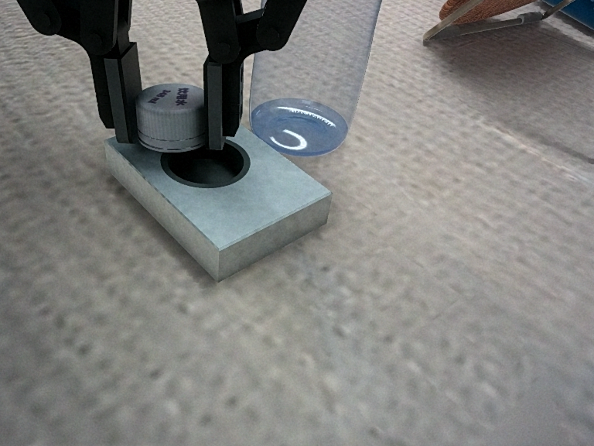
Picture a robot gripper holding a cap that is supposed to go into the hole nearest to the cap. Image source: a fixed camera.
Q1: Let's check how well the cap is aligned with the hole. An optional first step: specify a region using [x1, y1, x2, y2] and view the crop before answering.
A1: [30, 30, 280, 280]
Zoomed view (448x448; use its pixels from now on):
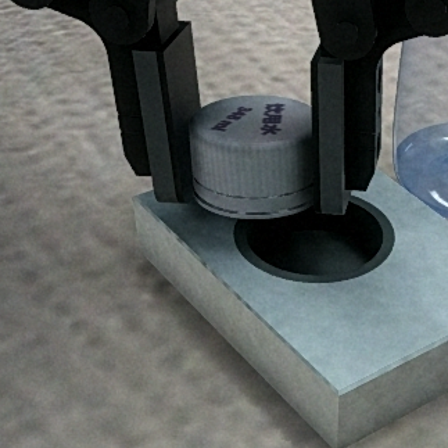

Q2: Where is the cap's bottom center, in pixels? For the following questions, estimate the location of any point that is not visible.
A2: (260, 188)

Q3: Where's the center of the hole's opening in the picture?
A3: (315, 233)

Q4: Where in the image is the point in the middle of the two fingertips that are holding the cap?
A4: (257, 168)

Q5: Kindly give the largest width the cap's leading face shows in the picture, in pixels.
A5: 132 px

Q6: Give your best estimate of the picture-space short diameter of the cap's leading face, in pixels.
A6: 58 px

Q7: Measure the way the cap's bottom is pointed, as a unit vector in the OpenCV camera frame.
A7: [-0.06, 0.81, 0.58]

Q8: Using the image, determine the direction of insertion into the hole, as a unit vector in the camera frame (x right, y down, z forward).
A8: [-0.12, 0.74, 0.66]

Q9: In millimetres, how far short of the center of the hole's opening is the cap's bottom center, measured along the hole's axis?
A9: 8 mm

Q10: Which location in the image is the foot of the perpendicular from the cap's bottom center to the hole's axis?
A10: (315, 206)

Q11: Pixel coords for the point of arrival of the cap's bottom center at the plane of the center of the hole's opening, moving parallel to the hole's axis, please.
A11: (260, 215)

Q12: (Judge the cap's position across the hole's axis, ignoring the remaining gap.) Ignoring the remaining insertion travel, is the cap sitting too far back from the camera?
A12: Yes.

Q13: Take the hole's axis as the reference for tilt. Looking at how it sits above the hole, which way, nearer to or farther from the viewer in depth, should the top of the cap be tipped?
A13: Toward the viewer

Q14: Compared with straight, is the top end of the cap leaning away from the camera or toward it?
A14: Away

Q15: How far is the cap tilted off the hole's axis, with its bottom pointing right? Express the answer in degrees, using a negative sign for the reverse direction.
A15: 2

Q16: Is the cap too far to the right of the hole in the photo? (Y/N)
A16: N

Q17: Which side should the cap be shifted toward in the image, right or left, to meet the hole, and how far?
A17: Right, 13 mm
